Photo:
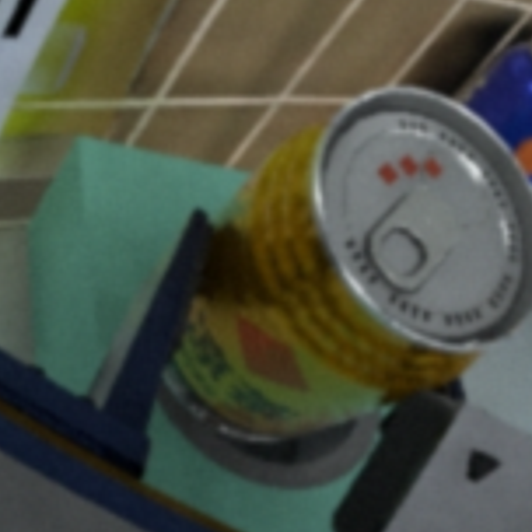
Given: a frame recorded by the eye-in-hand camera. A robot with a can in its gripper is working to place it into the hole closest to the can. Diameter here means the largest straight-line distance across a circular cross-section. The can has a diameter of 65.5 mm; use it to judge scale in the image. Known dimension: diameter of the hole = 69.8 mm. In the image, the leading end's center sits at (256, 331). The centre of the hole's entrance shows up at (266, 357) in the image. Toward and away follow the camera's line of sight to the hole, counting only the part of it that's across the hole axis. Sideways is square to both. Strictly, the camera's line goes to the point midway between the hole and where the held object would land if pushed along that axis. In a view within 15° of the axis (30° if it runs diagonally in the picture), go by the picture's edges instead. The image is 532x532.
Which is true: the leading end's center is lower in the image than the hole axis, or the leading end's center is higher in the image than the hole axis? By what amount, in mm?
Higher, 7.7 mm
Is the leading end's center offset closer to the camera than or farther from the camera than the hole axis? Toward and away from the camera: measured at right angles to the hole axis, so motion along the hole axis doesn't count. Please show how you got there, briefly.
Leading end at (256, 331), hole at (266, 357)
Gap along the axis ≈ 10.0 mm
Pushed straight in, it lands at (239, 347)
Its miss has a component of 12.8 px closer to the camera
Scale that way ≈ 2.44 px/mm
Offset = 12.8 / 2.44 = 5.2 mm
Final answer: Closer
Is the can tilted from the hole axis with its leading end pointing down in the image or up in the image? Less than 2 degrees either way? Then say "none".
Up
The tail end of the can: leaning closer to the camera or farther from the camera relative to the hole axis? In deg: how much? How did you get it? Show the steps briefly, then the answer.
If it were straight, the can would be seen about 43° from end-on
It's seen about 29° from end-on
Its tail end leans 43 - 29 = 14° closer to the camera, so its leading end points farther from the camera
Final answer: Closer, 14 degrees
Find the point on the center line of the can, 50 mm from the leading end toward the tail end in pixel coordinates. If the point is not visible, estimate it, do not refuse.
(342, 276)
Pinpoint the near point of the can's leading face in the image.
(177, 398)
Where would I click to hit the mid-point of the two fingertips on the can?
(301, 331)
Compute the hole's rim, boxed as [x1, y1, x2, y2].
[161, 260, 361, 464]
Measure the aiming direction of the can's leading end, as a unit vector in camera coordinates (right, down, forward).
[-0.53, 0.47, 0.70]
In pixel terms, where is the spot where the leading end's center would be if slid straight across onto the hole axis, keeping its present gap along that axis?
(283, 342)
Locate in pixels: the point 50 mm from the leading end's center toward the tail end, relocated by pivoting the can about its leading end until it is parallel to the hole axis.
(355, 236)
